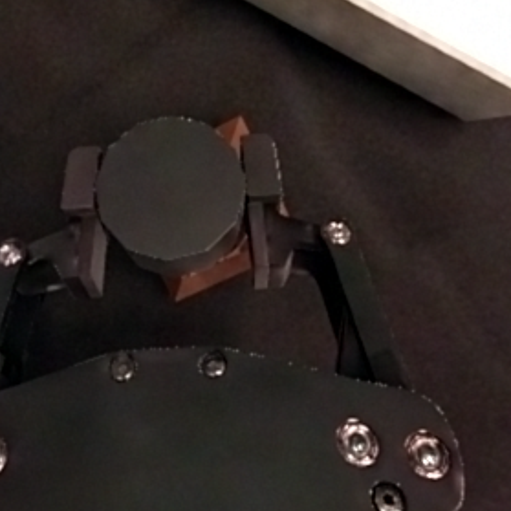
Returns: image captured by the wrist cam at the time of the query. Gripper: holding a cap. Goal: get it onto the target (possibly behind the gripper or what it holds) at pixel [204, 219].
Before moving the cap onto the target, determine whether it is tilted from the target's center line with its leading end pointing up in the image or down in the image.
down
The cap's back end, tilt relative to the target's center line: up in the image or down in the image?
up
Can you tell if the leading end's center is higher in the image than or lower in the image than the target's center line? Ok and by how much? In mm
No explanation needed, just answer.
higher, 3 mm
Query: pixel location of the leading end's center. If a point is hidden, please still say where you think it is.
[177, 211]
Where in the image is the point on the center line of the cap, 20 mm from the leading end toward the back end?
[170, 187]
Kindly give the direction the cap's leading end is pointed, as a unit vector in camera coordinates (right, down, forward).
[0.09, 0.37, 0.92]
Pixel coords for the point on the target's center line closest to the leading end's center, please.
[202, 222]
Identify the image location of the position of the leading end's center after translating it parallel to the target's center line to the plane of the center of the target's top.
[179, 208]
